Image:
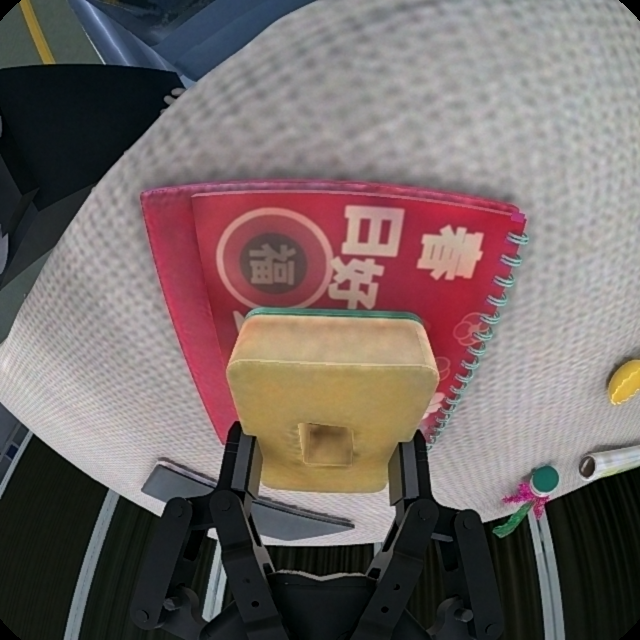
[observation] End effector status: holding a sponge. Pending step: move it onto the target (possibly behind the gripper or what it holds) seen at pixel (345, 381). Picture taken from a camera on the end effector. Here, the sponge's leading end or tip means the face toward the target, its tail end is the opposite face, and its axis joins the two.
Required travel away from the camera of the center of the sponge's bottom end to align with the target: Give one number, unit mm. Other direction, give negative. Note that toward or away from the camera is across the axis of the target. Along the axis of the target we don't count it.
11.4
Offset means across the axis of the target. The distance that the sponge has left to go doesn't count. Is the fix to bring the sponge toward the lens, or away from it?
Away from the lens, 11.4 mm.
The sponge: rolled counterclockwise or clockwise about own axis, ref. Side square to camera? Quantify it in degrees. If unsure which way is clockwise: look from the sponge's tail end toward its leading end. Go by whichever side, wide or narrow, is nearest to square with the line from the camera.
Clockwise, 1°
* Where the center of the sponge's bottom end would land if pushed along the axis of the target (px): (329,367)
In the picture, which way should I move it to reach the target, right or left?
right
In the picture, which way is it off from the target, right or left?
left
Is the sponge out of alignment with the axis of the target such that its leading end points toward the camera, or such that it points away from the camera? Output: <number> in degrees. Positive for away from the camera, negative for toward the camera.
0
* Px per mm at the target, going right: 1.8
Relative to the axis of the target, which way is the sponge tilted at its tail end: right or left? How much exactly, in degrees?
Right, 1°
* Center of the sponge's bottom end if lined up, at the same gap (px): (345,414)
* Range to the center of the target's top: 17.2 cm
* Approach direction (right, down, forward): [0.06, -0.61, 0.79]
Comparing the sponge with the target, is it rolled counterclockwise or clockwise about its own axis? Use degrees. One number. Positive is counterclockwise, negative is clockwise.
0
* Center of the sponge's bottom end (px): (327,401)
